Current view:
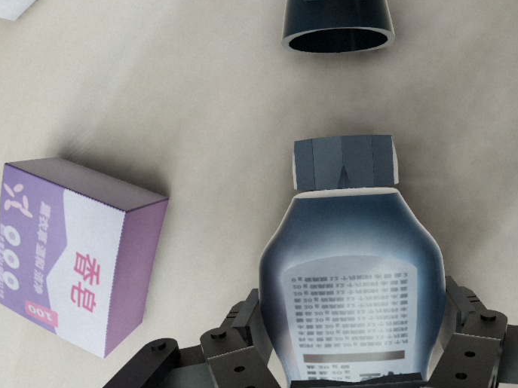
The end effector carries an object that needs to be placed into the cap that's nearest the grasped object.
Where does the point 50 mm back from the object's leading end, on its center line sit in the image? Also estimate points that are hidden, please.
[351, 281]
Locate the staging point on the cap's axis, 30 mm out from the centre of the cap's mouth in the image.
[343, 122]
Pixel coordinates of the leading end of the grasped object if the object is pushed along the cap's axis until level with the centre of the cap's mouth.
[337, 36]
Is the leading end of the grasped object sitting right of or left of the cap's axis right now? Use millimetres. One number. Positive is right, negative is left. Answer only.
-0.3
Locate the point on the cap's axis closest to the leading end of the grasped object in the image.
[343, 138]
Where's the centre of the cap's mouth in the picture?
[338, 41]
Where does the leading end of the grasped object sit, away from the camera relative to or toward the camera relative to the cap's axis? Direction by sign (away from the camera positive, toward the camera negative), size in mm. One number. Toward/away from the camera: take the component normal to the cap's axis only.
-7.6
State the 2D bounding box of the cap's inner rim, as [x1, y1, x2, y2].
[289, 28, 387, 52]
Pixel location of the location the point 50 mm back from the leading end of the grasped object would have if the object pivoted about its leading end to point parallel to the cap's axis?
[351, 279]
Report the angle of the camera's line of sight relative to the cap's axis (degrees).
75.2 degrees
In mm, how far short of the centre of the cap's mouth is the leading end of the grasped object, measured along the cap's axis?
35.8 mm
